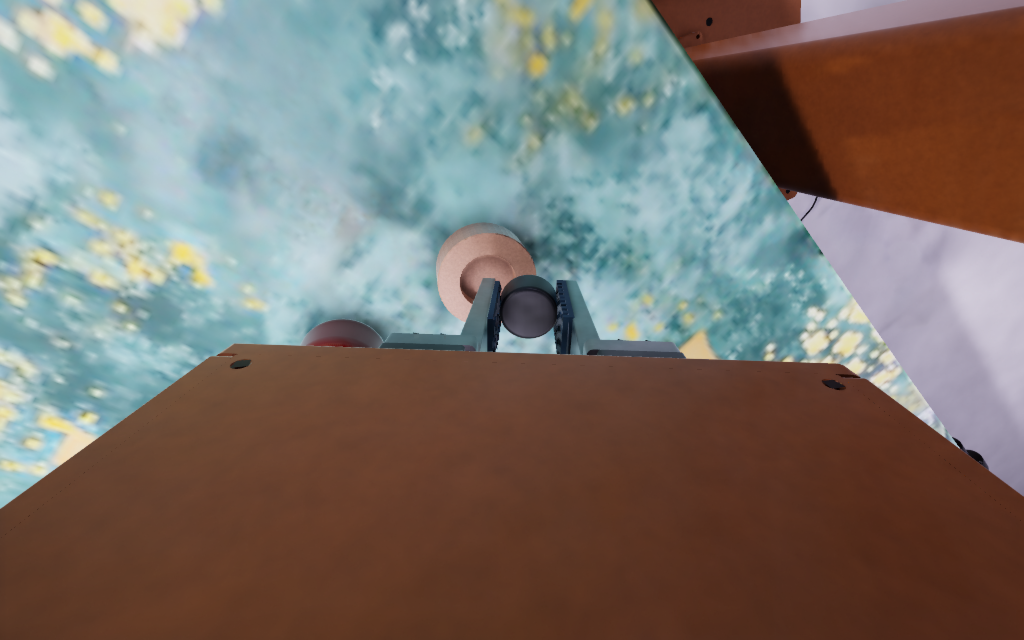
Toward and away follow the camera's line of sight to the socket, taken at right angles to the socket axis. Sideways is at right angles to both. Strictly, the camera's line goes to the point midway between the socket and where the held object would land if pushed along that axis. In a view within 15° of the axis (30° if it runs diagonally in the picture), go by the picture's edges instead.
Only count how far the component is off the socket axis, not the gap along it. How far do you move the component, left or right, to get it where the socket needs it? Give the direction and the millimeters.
13.7 mm left
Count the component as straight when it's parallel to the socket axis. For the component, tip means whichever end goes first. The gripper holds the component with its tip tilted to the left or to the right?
The tip is tilted to the right.
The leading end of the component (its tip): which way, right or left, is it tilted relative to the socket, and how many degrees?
Right, 13°
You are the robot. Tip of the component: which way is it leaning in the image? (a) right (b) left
a
